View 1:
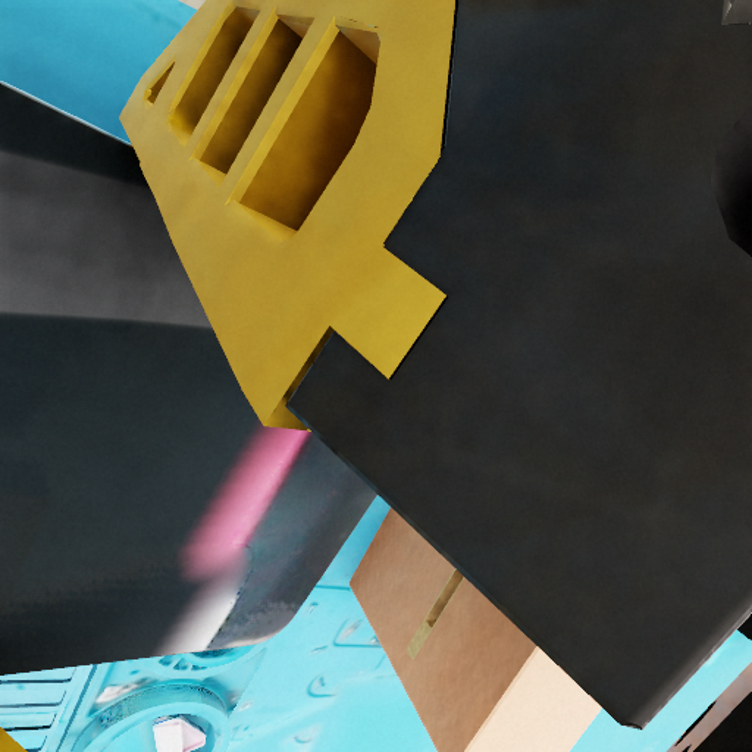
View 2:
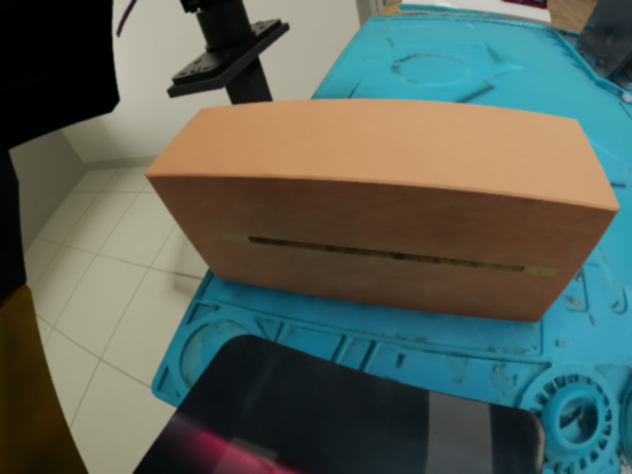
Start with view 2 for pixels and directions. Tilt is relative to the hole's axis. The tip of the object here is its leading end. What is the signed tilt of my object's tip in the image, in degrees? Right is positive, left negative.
7°

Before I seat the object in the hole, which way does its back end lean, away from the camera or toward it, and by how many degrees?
Toward the camera, by 12 degrees.

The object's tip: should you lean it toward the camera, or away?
toward

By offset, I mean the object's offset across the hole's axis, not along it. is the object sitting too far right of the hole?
yes

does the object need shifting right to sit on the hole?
no
